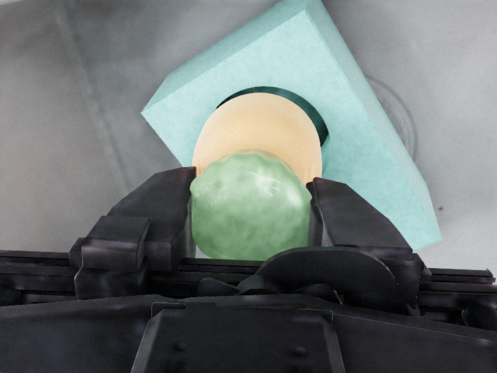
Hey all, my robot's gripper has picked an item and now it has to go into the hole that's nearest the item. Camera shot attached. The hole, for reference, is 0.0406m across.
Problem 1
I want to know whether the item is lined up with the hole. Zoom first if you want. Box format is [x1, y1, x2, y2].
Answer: [150, 0, 410, 260]
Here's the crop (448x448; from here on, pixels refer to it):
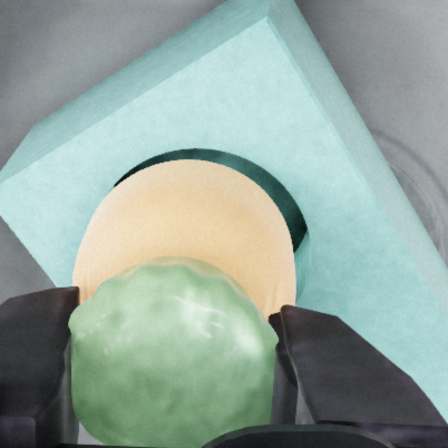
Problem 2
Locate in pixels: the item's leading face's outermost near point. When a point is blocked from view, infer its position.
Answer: (211,160)
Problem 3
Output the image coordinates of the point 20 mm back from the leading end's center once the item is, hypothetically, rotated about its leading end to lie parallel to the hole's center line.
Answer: (175,317)
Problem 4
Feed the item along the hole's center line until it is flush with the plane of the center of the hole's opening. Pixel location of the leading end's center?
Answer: (192,246)
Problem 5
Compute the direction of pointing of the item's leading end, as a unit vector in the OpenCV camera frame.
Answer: [0.09, -0.48, 0.87]
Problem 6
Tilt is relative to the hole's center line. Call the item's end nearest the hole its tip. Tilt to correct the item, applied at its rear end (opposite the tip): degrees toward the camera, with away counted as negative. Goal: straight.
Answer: -3°
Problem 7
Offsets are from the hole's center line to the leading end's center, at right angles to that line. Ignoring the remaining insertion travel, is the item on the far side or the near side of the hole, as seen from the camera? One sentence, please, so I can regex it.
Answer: It is on the near side.
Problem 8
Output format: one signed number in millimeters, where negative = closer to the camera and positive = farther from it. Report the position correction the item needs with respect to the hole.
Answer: 0.9
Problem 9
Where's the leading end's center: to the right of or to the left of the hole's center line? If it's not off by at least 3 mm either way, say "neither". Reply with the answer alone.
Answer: neither
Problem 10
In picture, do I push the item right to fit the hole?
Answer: Yes
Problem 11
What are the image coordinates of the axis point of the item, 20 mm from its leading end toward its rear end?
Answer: (180,312)
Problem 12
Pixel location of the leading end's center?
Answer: (189,259)
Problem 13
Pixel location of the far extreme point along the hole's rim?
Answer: (180,343)
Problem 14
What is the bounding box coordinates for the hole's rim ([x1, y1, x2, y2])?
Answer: [92, 148, 311, 344]
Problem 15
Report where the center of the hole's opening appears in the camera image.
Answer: (200,253)
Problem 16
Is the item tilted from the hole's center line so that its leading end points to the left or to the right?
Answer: Left
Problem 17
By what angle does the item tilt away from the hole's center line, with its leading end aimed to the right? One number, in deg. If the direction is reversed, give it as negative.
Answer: -2
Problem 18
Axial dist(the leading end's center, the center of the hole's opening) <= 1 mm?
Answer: No
